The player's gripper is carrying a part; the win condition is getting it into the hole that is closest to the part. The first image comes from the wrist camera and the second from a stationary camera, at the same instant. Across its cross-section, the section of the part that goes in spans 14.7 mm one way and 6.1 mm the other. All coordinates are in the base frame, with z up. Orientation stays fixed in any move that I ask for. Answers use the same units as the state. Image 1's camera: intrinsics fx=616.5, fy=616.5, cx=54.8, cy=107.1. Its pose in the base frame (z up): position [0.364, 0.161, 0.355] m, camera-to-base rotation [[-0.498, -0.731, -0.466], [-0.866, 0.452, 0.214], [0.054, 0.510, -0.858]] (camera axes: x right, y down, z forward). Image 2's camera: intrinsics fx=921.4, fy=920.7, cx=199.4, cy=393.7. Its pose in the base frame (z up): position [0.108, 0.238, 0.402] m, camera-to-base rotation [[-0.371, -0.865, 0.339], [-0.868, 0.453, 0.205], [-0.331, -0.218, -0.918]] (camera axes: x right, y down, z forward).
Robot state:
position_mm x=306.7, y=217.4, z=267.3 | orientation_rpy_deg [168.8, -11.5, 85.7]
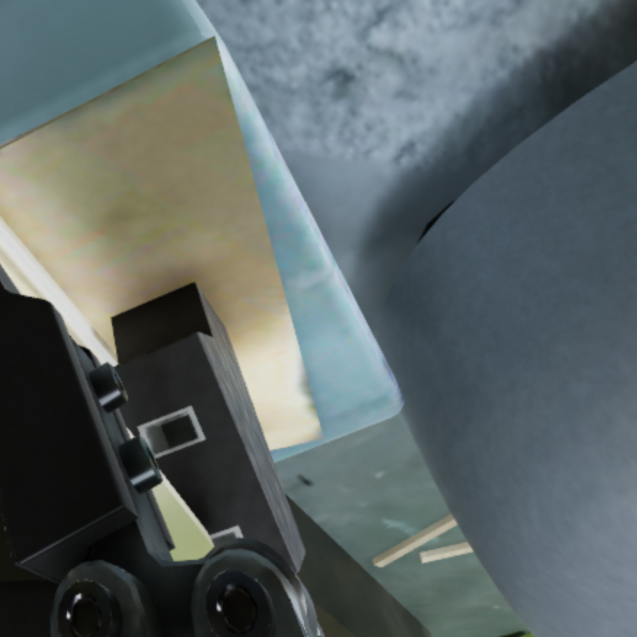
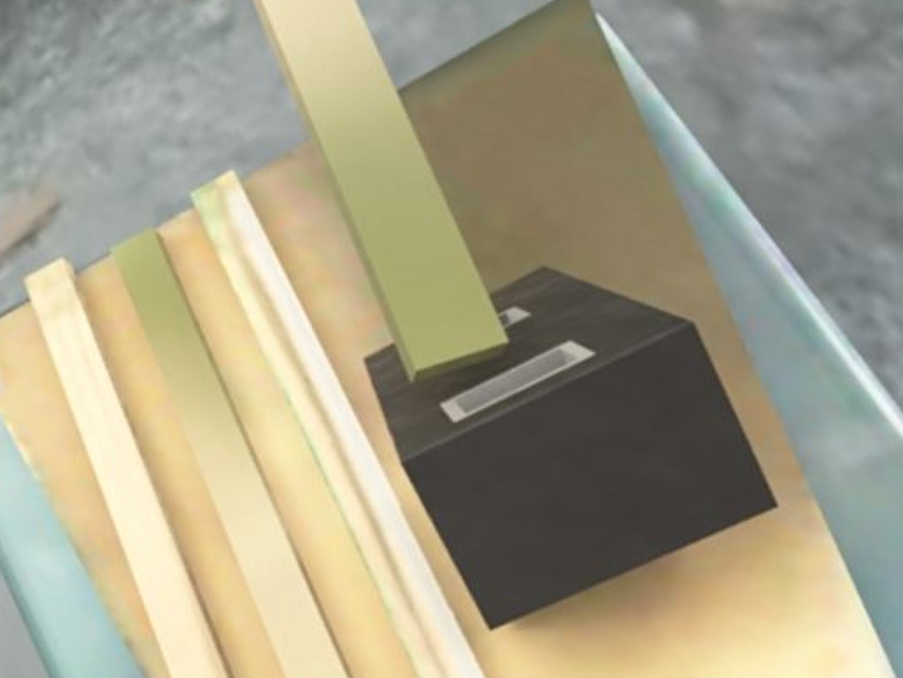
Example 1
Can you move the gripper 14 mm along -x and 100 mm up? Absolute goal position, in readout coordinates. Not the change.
x=292.7, y=217.4, z=367.3
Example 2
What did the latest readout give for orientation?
[168.8, -11.5, 85.7]
